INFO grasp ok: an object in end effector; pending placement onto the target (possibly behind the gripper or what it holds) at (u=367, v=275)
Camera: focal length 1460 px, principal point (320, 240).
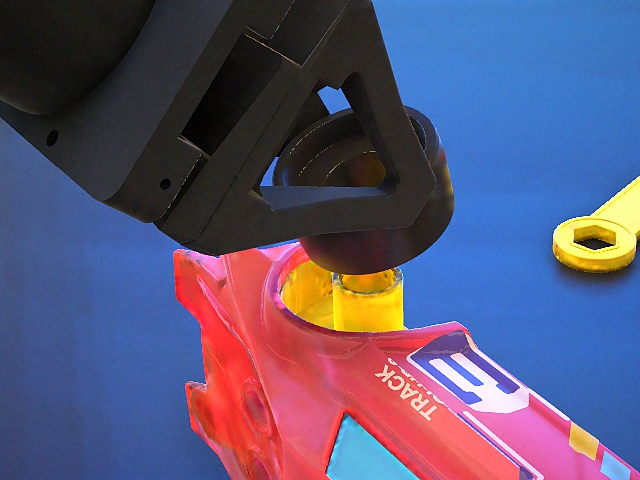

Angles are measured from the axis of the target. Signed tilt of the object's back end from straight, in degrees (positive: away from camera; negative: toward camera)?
-9.3°

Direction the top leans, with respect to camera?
Toward the camera.

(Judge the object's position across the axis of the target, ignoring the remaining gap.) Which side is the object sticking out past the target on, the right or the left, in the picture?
right

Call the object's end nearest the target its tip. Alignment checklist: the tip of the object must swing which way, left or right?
left

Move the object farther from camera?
No

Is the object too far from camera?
Yes

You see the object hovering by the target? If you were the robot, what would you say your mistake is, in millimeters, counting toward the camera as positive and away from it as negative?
-2 mm
